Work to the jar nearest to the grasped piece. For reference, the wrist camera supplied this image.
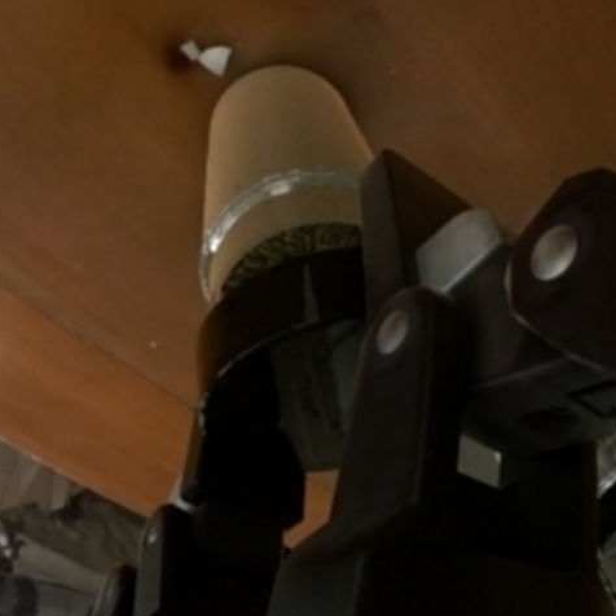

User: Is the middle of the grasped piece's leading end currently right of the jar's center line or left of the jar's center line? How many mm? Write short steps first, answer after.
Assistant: Leading end at (330, 346), jar at (321, 313)
Gap along the axis ≈ 9.1 mm
Pushed straight on, it lands at (322, 312)
Its miss has a component of 1.8 px right
Scale that way ≈ 5.64 px/mm
Offset = 1.8 / 5.64 = 0.3 mm
Answer: right, 0.3 mm
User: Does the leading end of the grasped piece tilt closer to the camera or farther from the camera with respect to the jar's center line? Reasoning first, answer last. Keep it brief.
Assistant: Leading end at (330, 346)
10 mm back along its center line: (342, 396)
If it were straight, that would be at (339, 389)
The difference has a component of 8.2 px farther from the camera
At about 4.36 px/mm, that's 8.2 / 4.36 = 1.9 mm
Its tail end leans asin(1.9 / 10) = 11° that way, so its leading end points closer to the camera
Answer: closer
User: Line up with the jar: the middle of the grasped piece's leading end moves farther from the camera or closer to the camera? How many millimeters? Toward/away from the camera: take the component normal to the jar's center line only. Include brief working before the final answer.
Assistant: Leading end at (330, 346), jar at (321, 313)
Gap along the axis ≈ 9.1 mm
Pushed straight on, it lands at (322, 312)
Its miss has a component of 0.7 px closer to the camera
Scale that way ≈ 4.35 px/mm
Offset = 0.7 / 4.35 = 0.2 mm
Answer: farther, 0.2 mm
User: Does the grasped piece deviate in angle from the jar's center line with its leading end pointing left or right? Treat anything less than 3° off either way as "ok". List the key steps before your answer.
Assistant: Leading end at (330, 346)
10 mm back along its center line: (342, 396)
If it were straight, that would be at (339, 389)
The difference has a component of 1.4 px right
At about 6.49 px/mm, that's 1.4 / 6.49 = 0.2 mm
Its tail end leans asin(0.2 / 10) = 1° that way, so its leading end points left
Answer: ok
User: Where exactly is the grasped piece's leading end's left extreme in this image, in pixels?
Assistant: (200, 376)
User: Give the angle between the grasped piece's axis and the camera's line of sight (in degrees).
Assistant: 54°
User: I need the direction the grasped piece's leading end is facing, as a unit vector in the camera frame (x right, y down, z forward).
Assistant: [-0.15, -0.69, 0.70]
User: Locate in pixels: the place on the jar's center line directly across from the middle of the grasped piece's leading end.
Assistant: (328, 347)
